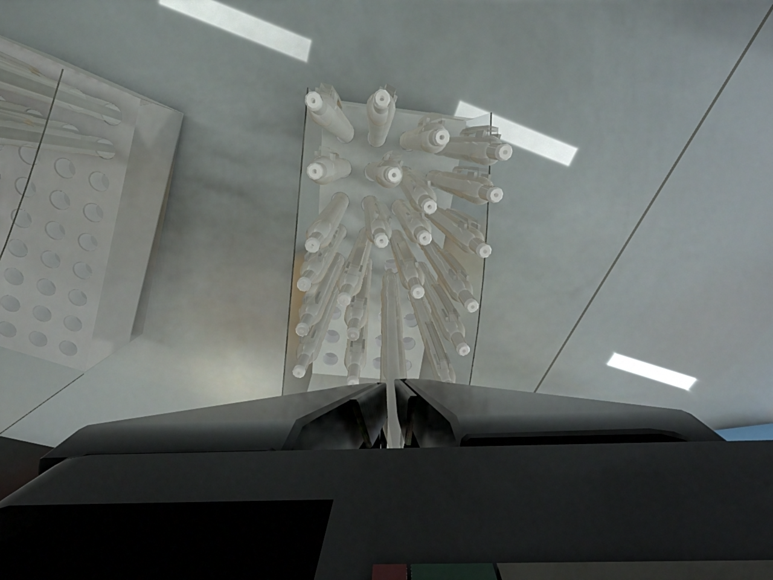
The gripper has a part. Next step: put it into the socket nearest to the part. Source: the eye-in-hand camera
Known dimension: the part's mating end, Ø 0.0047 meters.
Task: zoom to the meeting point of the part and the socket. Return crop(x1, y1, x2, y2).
crop(330, 230, 430, 330)
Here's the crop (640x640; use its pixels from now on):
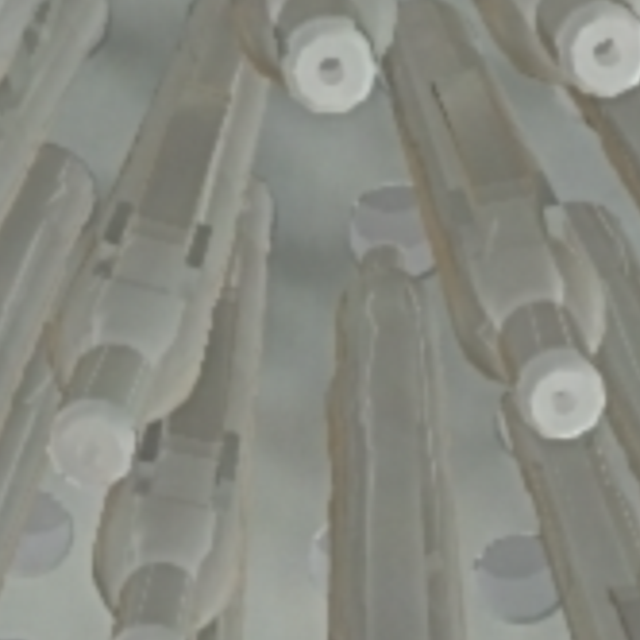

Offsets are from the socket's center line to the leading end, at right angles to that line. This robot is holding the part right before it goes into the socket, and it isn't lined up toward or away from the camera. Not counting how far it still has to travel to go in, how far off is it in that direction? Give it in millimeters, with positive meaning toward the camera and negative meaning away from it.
-2 mm
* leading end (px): (384, 260)
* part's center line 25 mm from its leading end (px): (388, 360)
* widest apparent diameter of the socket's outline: 99 px
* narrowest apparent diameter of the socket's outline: 94 px
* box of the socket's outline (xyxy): [349, 186, 448, 280]
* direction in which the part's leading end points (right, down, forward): [0.00, -0.39, 0.92]
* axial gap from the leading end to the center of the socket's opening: 2 mm
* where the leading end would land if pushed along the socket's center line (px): (384, 252)
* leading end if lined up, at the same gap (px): (400, 242)
